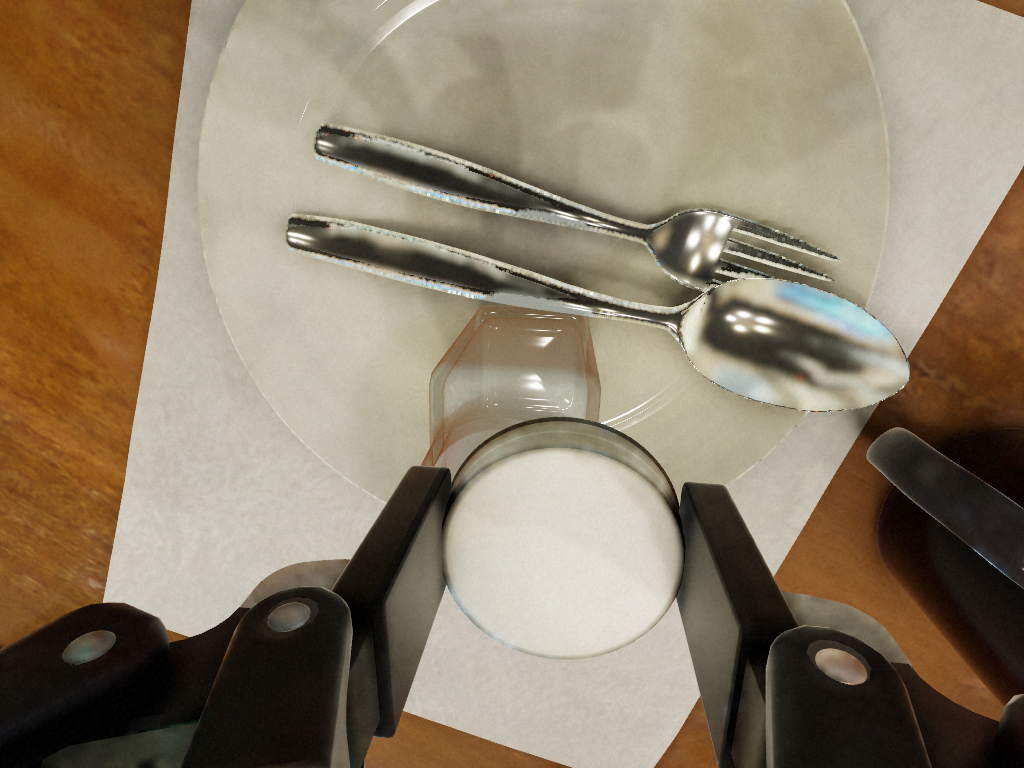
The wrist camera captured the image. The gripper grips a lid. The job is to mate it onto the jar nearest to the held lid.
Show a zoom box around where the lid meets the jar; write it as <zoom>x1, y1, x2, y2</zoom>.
<zoom>340, 248, 860, 768</zoom>
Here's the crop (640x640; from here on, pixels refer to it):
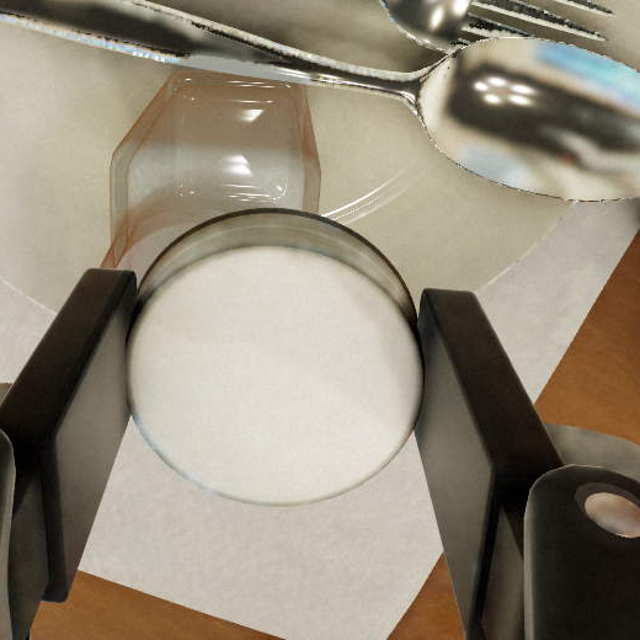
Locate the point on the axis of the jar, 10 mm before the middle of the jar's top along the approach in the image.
(192, 341)
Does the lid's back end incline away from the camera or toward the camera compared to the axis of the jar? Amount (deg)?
toward, 1.4 degrees
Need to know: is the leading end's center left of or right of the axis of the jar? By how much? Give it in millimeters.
right, 12.1 mm
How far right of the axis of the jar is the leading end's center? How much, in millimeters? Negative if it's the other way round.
12.1
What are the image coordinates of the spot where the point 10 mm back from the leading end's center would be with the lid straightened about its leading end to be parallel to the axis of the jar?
(270, 380)
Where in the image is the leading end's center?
(271, 341)
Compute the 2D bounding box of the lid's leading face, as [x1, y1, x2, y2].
[129, 205, 418, 461]
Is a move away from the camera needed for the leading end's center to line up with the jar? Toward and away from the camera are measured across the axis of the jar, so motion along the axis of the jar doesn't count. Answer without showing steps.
yes
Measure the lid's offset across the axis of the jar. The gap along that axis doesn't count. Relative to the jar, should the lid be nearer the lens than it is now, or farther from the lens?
Farther
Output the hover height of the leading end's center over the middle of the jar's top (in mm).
12.9 mm
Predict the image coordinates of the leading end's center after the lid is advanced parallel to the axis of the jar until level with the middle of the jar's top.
(272, 300)
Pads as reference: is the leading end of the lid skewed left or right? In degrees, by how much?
left, 0.8 degrees
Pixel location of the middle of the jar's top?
(199, 310)
